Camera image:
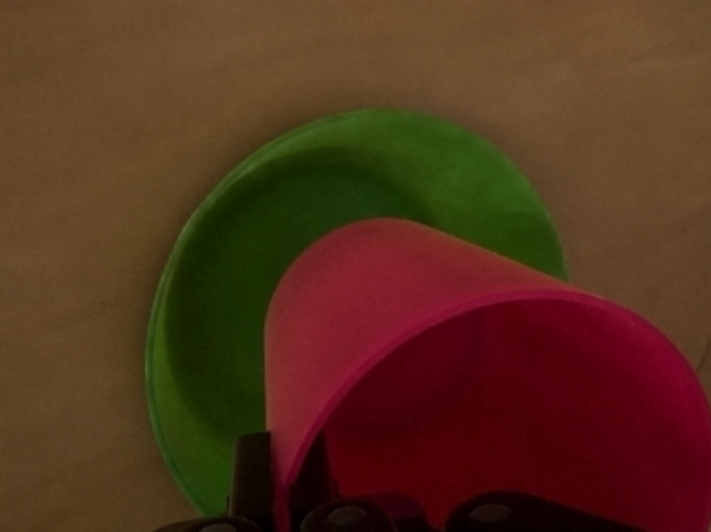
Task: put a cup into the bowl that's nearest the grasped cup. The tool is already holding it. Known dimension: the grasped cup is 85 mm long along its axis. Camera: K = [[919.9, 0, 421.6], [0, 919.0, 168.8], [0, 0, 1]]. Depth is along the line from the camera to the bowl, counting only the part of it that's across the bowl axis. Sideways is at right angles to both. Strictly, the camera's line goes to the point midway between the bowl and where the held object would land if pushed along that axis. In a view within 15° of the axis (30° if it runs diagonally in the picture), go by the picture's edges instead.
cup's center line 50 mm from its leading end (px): [443, 417]
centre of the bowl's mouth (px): [382, 340]
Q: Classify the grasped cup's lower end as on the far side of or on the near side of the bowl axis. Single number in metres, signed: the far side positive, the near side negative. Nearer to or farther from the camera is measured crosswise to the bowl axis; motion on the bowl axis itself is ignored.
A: -0.007
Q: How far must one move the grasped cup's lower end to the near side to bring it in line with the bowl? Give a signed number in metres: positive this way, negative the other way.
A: -0.007
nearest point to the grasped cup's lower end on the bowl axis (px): [396, 349]
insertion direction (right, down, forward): [-0.45, -0.07, 0.89]
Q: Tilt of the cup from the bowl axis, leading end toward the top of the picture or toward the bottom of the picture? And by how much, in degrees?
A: up, 10°
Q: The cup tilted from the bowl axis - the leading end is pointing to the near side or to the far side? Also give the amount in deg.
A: far side, 4°
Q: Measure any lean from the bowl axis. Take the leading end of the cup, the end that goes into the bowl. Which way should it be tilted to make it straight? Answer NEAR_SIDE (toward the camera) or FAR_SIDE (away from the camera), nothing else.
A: NEAR_SIDE
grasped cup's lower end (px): [378, 327]
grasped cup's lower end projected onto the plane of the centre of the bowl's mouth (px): [364, 320]
